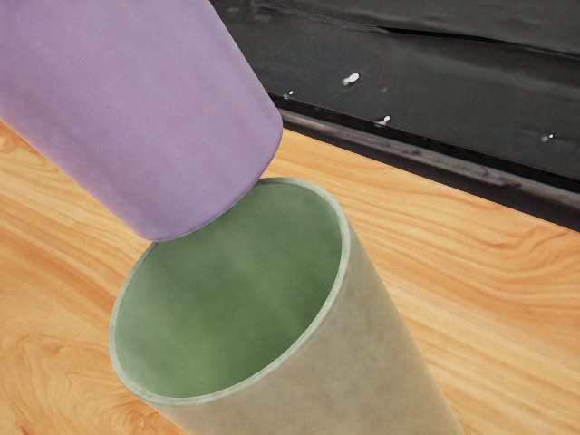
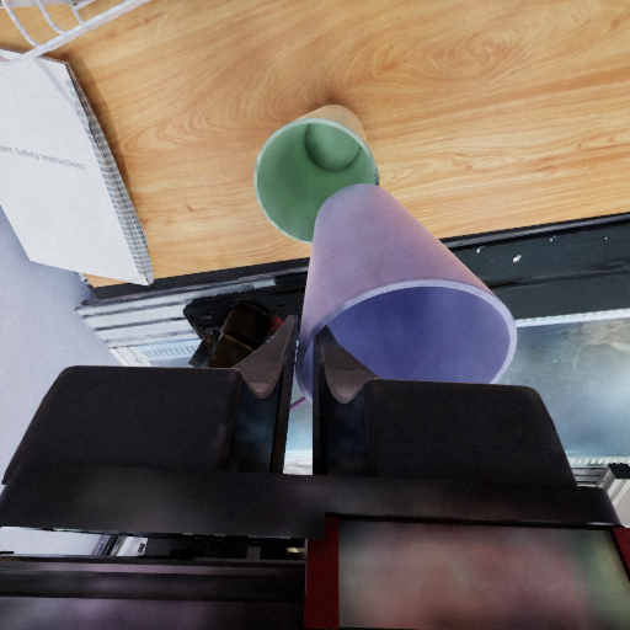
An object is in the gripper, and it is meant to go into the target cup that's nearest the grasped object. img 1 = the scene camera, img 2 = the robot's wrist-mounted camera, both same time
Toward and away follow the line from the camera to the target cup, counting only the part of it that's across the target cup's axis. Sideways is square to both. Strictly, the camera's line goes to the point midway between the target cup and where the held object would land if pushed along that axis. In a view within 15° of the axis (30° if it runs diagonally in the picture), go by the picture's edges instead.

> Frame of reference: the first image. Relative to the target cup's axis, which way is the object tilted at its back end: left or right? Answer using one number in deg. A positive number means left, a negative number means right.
1
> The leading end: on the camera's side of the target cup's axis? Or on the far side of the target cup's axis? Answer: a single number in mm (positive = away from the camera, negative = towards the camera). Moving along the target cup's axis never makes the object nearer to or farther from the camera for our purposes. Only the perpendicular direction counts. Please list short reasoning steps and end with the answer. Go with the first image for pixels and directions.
The first image: leading end at (209, 175), target cup at (224, 284)
The second image: leading end at (358, 226), target cup at (315, 189)
Let g be the gap along the axis, d the offset away from the first image's camera, and s the offset to the right in the first image
s ≈ 18.9 mm
In the first image it looks 29.8 mm out along the axis: 0.78 g + 0.63 d - 0.02 s = 29.8
In the second image it looks 36.8 mm across the axis (right is positive): 0.95 d + 0.32 s = 36.8
Solving: g = 12.5 mm, d = 32.4 mm
Answer: 32.4
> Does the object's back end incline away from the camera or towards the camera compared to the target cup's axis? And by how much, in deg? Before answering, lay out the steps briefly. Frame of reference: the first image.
Leading end at (209, 175)
50 mm back along its center line: (112, 63)
If it were straight, that would be at (123, 69)
The difference has a component of 14.2 px away from the camera
At about 1.59 px/mm, that's 14.2 / 1.59 = 8.9 mm
Its back end leans asin(8.9 / 50) = 10° that way, so its leading end points towards the camera
Answer: 10 deg away
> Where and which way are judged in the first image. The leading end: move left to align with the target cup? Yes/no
Yes
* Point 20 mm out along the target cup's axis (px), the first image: (190, 245)
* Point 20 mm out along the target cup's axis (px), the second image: (310, 201)
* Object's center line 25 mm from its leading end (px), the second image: (363, 244)
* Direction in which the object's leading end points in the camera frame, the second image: [-0.04, -0.65, 0.76]
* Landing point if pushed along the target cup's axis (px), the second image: (358, 218)
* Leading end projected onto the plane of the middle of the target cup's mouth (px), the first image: (229, 199)
